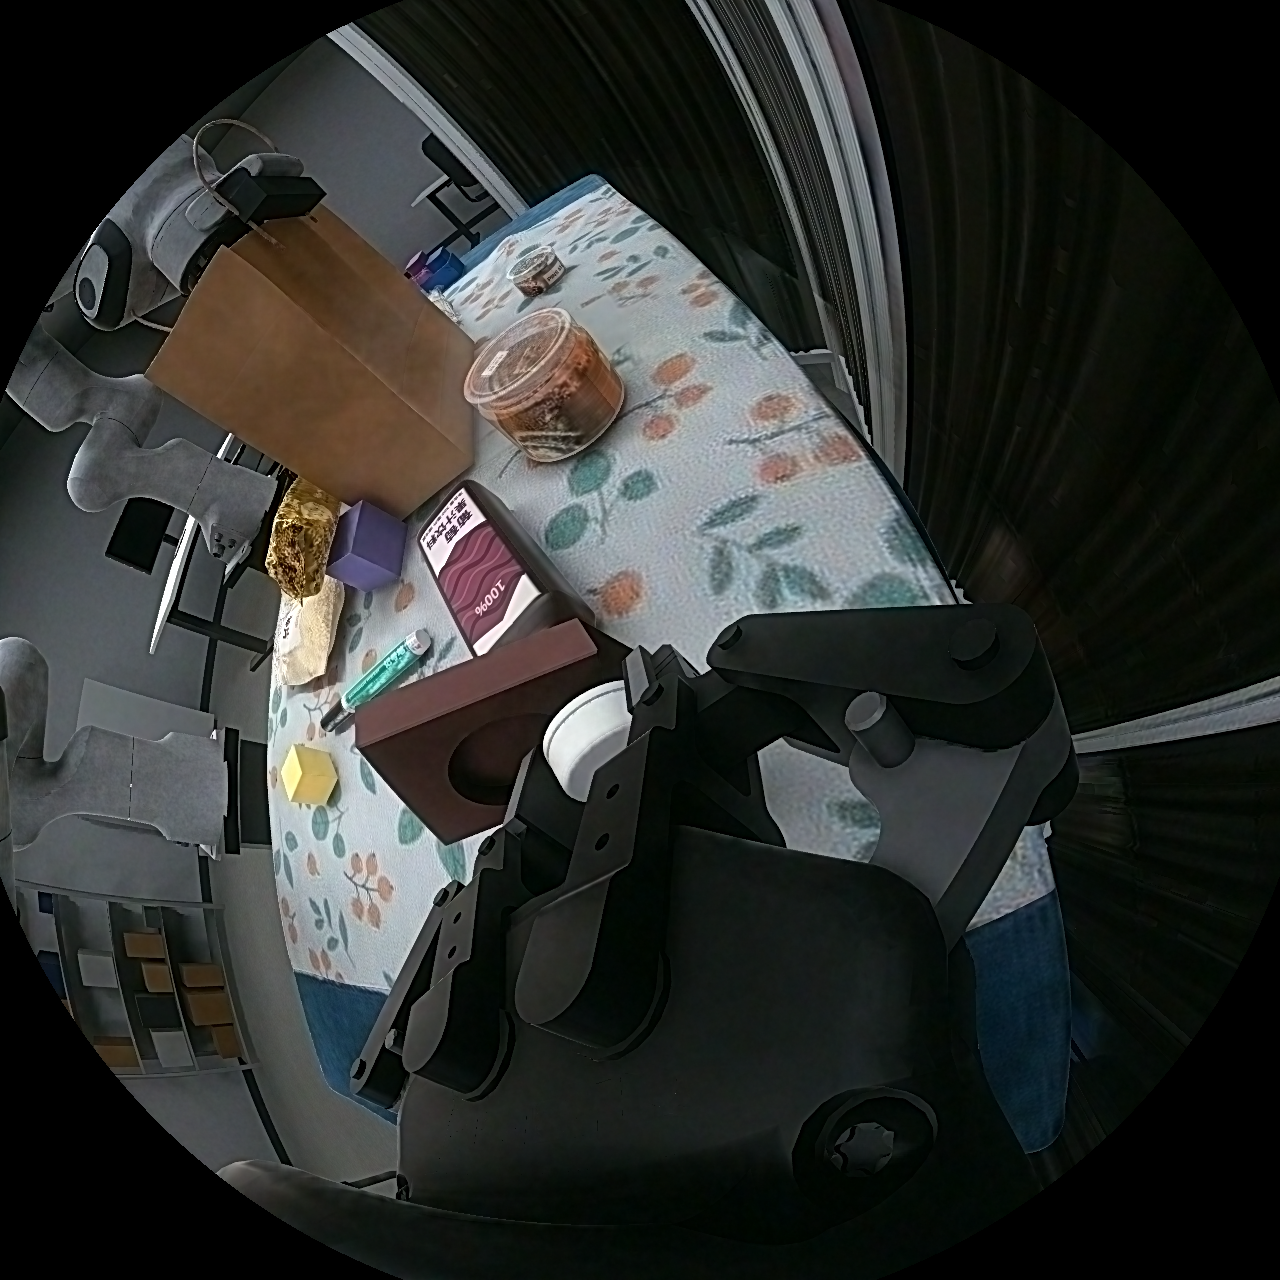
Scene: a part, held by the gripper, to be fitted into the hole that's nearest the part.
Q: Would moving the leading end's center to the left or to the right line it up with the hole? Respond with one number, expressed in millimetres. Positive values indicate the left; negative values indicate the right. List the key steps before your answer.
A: Leading end at x=603, y=727, hole at x=515, y=763
Gap along the axis ≈ 8.7 mm
Pushed straight in, it lands at x=592, y=708
Its miss has a component of 93.0 px to the right
Scale that way ≈ 3.24 px/mm
Offset = 93.0 / 3.24 = 28.7 mm
Final answer: 28.7

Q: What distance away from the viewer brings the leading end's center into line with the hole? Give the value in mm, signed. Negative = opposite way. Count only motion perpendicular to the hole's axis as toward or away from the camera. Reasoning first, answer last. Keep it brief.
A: Leading end at x=603, y=727, hole at x=515, y=763
Gap along the axis ≈ 8.7 mm
Pushed straight in, it lands at x=592, y=708
Its miss has a component of 19.9 px toward the viewer
Scale that way ≈ 2.1 px/mm
Offset = 19.9 / 2.1 = 9.5 mm
Final answer: 9.5

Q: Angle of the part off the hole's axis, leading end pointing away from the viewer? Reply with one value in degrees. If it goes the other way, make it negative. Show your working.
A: If it were straight, the part would be seen about 52° from end-on
It's seen about 56° from end-on
Its tail end leans 56 - 52 = 4° away from the viewer, so its leading end points toward the viewer
Final answer: -4

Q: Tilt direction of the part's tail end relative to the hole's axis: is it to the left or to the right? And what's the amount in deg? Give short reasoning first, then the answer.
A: Leading end at x=603, y=727
10 mm back along its center line: x=618, y=753
If it were straight, that would be at x=617, y=752
The difference has a component of 0.8 px to the right
At about 3.58 px/mm, that's 0.8 / 3.58 = 0.2 mm
Its tail end leans asin(0.2 / 10) = 1° that way, so its leading end points to the left
Final answer: 1° right

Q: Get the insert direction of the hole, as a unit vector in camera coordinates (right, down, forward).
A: [-0.44, -0.56, 0.70]
